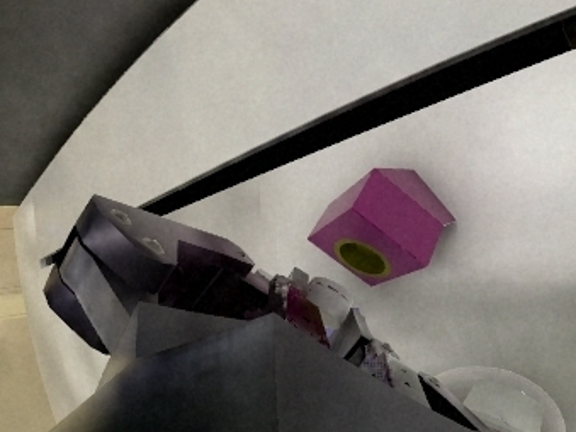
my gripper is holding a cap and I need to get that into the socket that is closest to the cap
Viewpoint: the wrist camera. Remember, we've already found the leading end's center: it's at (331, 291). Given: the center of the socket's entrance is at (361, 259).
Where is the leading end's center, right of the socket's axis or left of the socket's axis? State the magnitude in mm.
5.0 mm left
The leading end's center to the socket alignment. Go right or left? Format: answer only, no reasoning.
right
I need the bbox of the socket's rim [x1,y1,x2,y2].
[339, 243, 385, 274]
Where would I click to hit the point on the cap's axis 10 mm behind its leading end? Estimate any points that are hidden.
(320, 309)
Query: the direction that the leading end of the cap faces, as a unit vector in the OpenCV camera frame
[0.46, -0.64, 0.61]
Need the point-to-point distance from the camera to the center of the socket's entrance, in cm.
18.2 cm
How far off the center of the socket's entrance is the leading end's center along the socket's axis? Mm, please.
20.2 mm
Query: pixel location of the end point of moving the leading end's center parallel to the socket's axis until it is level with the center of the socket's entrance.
(351, 255)
